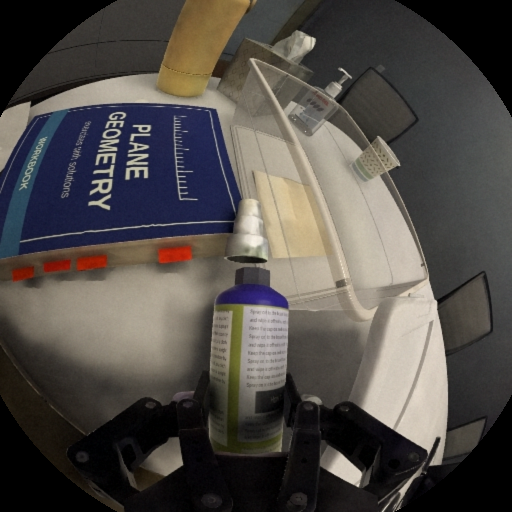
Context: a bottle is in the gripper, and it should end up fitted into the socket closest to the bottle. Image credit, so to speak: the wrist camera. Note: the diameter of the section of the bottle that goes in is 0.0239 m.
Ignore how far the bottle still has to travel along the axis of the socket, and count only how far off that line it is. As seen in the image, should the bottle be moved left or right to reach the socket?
Left

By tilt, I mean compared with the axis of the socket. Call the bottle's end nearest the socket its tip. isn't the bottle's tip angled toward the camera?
no

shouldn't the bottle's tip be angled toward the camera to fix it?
yes

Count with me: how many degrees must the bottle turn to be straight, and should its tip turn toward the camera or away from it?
9.9 degrees, toward the camera.
